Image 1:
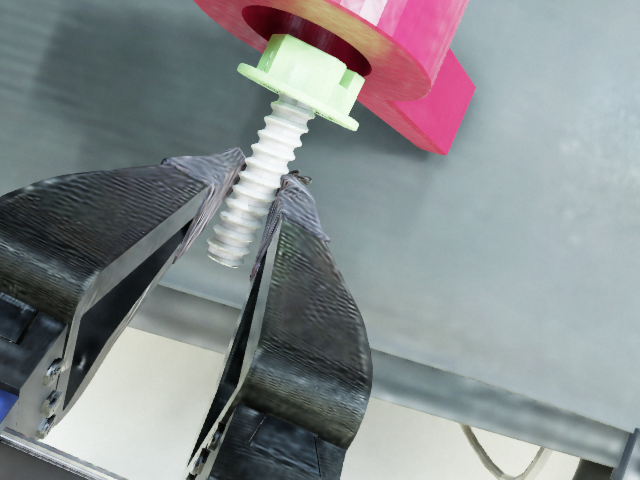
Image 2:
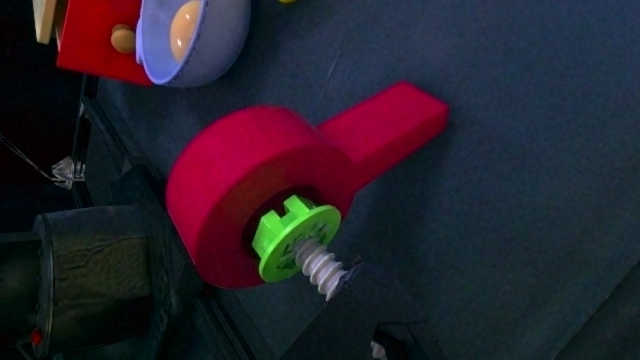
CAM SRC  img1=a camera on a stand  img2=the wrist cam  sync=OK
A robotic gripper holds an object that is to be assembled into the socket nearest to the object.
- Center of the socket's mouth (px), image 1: x=306, y=43
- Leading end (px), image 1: x=318, y=55
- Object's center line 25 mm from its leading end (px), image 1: x=276, y=144
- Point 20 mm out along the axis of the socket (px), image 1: x=277, y=113
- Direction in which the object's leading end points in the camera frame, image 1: [0.44, -0.88, -0.16]
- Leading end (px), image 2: x=282, y=221
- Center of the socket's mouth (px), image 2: x=286, y=224
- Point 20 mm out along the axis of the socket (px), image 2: x=315, y=261
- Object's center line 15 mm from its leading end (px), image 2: x=308, y=251
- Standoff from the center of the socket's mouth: 3.2 mm
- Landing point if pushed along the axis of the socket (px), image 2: x=277, y=216
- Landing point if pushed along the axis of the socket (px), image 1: x=323, y=44

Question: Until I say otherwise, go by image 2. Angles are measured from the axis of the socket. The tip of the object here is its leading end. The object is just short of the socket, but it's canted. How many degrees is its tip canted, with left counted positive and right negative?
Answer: +3°

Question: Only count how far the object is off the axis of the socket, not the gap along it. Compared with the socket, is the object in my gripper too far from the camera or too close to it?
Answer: It's too close to the camera.

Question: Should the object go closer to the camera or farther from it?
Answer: Farther

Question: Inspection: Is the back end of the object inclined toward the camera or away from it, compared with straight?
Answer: The back end is inclined 8° away from the camera.

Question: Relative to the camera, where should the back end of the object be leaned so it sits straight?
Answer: Toward the camera
